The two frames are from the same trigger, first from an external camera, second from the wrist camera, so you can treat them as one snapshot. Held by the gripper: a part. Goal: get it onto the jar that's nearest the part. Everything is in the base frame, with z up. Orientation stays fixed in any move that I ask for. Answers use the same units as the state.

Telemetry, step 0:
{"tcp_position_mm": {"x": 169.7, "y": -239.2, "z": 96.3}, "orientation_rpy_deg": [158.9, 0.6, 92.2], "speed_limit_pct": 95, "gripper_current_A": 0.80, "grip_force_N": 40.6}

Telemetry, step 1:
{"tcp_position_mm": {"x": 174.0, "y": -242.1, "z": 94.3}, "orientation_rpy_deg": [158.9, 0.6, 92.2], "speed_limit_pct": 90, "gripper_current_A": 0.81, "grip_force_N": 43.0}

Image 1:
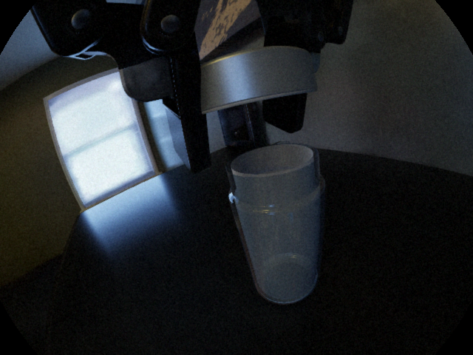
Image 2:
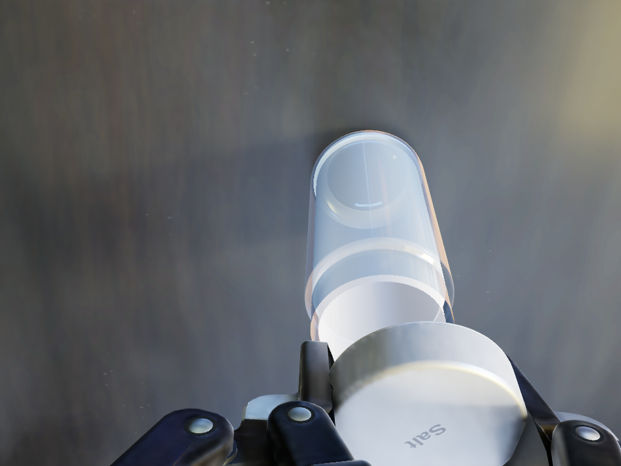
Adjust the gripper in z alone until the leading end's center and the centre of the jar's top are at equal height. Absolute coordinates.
{"x": 174.0, "y": -242.1, "z": 59.5}
